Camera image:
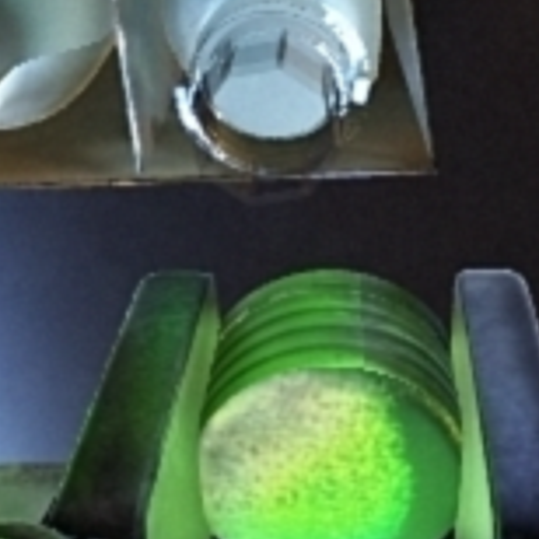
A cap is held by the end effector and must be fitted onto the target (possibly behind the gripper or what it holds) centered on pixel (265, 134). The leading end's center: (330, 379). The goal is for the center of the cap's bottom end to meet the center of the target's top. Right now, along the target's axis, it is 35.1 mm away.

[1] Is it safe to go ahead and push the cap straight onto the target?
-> No. Move the cap 8.5 mm left and 12.7 mm toward the camera. Then push it straight on.

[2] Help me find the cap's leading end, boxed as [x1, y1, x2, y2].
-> [205, 267, 455, 476]

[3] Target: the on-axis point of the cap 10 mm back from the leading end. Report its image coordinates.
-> (330, 437)

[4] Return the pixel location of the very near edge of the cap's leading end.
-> (337, 267)

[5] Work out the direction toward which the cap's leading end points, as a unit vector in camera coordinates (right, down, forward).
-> [0.00, -0.38, 0.93]

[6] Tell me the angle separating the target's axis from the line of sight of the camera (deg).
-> 21

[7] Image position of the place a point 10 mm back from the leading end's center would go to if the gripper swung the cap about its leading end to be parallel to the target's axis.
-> (332, 439)

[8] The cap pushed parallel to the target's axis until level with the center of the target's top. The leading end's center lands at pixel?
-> (326, 226)

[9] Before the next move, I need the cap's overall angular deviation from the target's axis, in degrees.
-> 2
